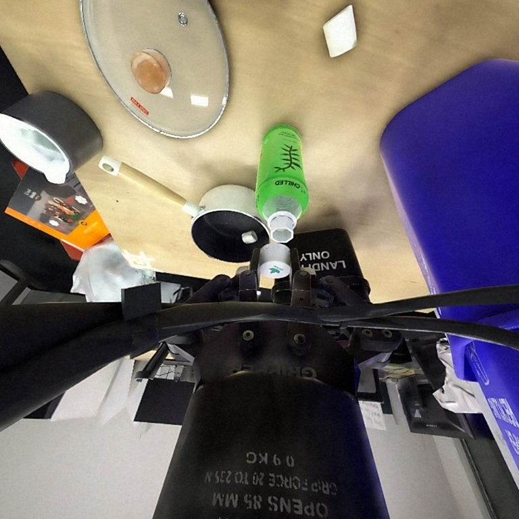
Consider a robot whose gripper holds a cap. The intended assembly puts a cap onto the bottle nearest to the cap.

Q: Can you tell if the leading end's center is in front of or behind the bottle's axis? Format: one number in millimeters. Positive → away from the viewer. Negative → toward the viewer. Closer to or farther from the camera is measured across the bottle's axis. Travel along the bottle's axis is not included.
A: -2.8
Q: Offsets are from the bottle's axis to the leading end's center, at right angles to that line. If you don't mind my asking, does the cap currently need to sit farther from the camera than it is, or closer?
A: farther
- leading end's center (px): (275, 252)
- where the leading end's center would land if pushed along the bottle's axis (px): (275, 233)
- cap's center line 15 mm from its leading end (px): (275, 265)
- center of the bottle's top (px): (281, 235)
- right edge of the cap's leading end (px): (290, 252)
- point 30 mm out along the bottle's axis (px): (282, 257)
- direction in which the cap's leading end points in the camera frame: [0.05, -0.81, 0.58]
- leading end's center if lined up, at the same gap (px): (282, 254)
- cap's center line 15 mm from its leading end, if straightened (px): (274, 265)
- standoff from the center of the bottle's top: 25.9 mm
